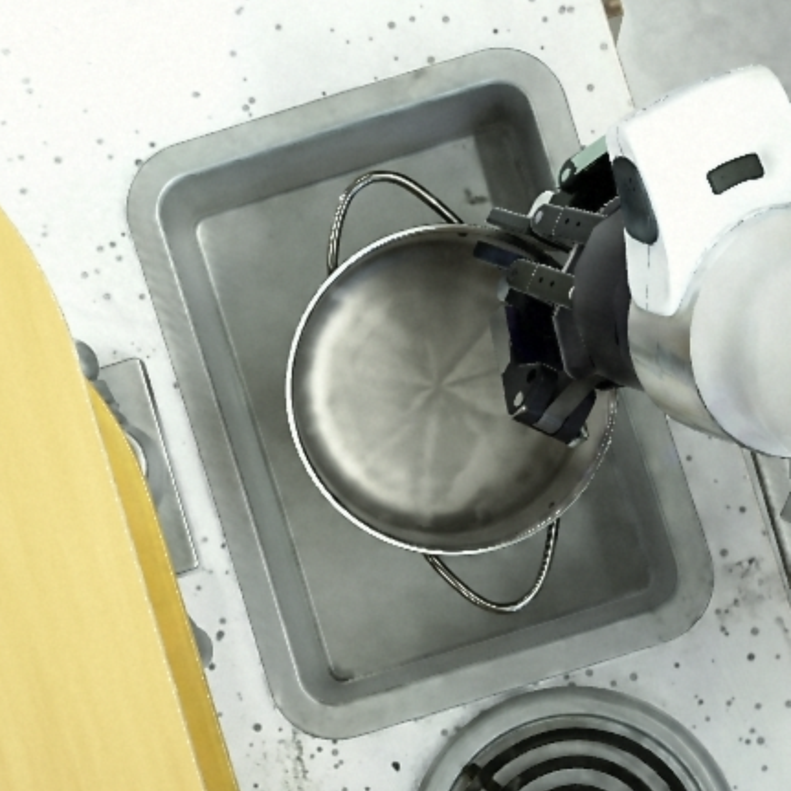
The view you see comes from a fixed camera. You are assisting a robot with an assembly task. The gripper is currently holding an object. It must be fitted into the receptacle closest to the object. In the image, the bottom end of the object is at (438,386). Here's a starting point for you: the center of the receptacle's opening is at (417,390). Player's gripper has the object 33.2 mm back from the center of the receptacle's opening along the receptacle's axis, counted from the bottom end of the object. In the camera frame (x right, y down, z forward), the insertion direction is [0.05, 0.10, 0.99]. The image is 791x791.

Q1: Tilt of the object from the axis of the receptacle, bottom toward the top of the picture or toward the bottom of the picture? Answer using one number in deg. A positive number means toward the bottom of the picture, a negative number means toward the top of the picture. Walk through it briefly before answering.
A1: Bottom at (438,386)
50 mm back along its center line: (449,389)
If it were straight, that would be at (438,375)
The difference has a component of 14.3 px toward the bottom of the picture
At about 2.56 px/mm, that's 14.3 / 2.56 = 5.6 mm
Its upper end leans asin(5.6 / 50) = 6° that way, so its bottom points toward the top of the picture
=> -6
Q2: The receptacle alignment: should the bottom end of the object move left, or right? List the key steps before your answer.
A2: Bottom at (438,386), receptacle at (417,390)
Gap along the axis ≈ 33.2 mm
Pushed straight in, it lands at (438,393)
Its miss has a component of 21.6 px right
Scale that way ≈ 2.45 px/mm
Offset = 21.6 / 2.45 = 8.8 mm
=> left
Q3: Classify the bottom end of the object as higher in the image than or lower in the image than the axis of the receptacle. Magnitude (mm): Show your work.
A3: Bottom at (438,386), receptacle at (417,390)
Gap along the axis ≈ 33.2 mm
Pushed straight in, it lands at (438,393)
Its miss has a component of 3.4 px toward the bottom of the picture
Scale that way ≈ 2.44 px/mm
Offset = 3.4 / 2.44 = 1.4 mm
=> lower, 1.4 mm
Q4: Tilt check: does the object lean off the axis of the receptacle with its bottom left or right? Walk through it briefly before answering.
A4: Bottom at (438,386)
50 mm back along its center line: (449,389)
If it were straight, that would be at (438,375)
The difference has a component of 11.0 px right
At about 2.57 px/mm, that's 11.0 / 2.57 = 4.3 mm
Its upper end leans asin(4.3 / 50) = 5° that way, so its bottom points left
=> left
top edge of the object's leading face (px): (439,255)
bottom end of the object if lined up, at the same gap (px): (416,383)
